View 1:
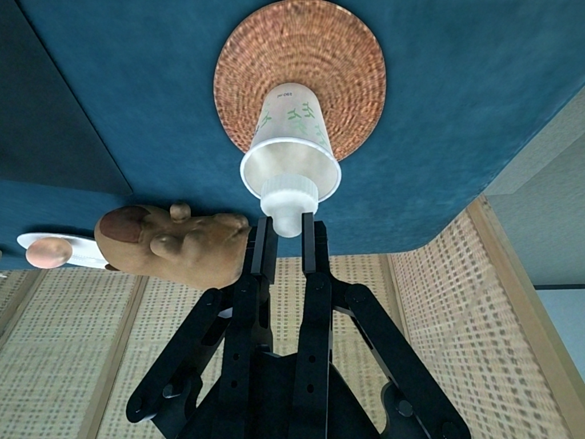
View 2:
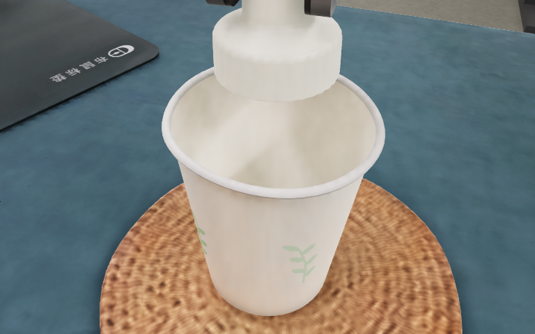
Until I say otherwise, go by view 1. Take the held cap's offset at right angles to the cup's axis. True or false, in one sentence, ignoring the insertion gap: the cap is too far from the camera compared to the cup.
False, it is not too far from the camera.
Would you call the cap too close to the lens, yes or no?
Yes
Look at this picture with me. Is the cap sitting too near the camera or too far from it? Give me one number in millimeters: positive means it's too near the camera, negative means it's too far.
+3 mm
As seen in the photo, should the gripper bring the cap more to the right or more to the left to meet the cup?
It should bring it more to the right.
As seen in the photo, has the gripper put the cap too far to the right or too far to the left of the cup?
It has put it too far to the left.
